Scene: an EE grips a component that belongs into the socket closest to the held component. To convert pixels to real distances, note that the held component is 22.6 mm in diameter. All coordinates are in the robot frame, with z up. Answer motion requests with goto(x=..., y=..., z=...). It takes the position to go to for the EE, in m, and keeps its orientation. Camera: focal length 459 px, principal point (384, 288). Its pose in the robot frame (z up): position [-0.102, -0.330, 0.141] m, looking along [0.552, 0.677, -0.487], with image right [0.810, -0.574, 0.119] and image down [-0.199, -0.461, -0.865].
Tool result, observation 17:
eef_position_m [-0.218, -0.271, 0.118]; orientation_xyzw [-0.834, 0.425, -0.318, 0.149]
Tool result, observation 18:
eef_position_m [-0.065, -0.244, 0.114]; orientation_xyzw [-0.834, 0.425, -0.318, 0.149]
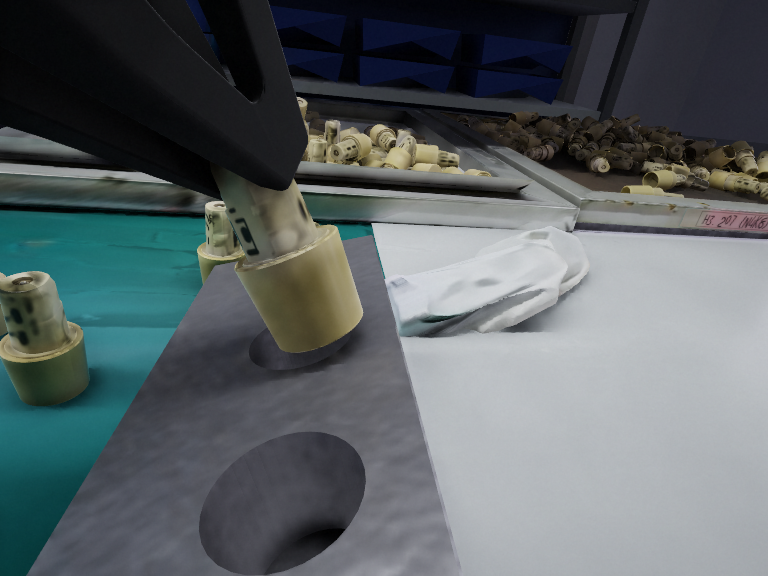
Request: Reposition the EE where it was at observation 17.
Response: goto(x=-0.218, y=-0.271, z=0.118)
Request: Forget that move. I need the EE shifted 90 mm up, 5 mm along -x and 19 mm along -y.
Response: goto(x=-0.070, y=-0.263, z=0.204)
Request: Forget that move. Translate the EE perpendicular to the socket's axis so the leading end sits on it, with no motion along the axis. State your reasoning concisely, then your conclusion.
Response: Now at [-0.065, -0.244, 0.114]
Move by [-0.002, 0.007, -0.002]
x: -0.065 - 0.002 = -0.067
y: -0.244 + 0.007 = -0.237
z: 0.114 - 0.002 = 0.112
So: goto(x=-0.067, y=-0.237, z=0.112)
